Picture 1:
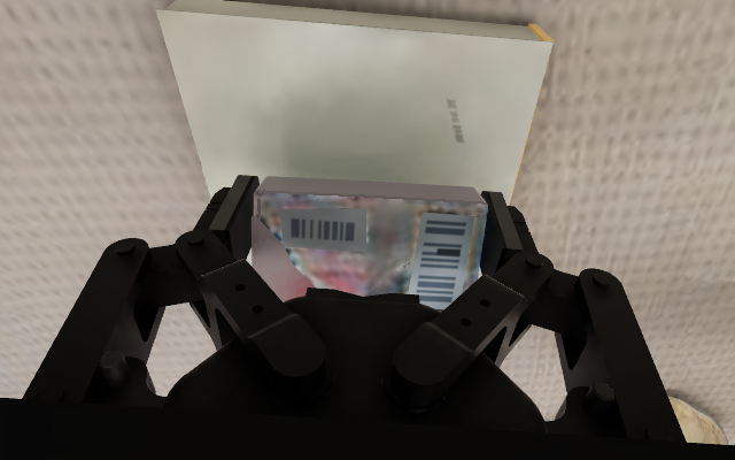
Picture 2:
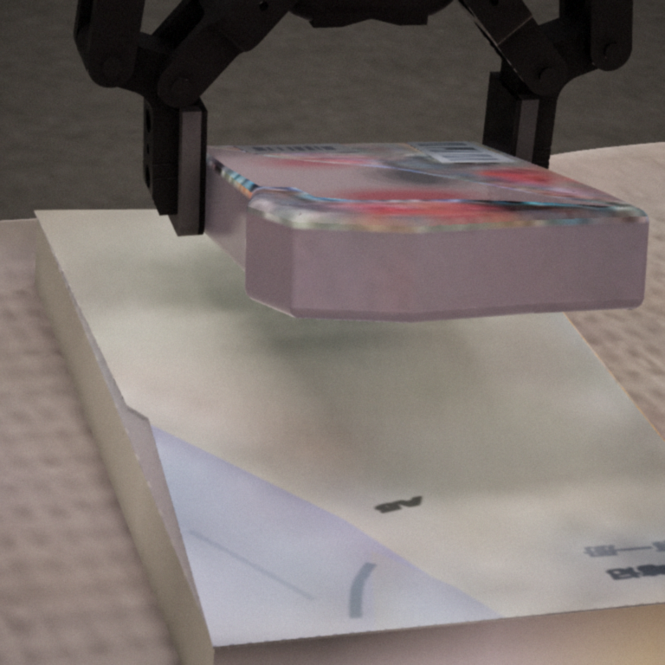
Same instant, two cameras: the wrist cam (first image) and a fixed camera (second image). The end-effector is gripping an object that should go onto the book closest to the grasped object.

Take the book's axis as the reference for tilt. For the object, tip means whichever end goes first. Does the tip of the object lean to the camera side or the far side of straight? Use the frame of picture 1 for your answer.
It leans to the far side, by 16.7°.

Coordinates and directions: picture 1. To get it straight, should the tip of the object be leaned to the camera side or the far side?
Lean it 16.7° to the camera side.

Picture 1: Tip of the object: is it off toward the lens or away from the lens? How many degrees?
Away from the lens, 16.7°

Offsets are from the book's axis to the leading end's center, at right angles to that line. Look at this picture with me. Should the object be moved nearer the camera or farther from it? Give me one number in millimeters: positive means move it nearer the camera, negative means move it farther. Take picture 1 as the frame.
+9 mm
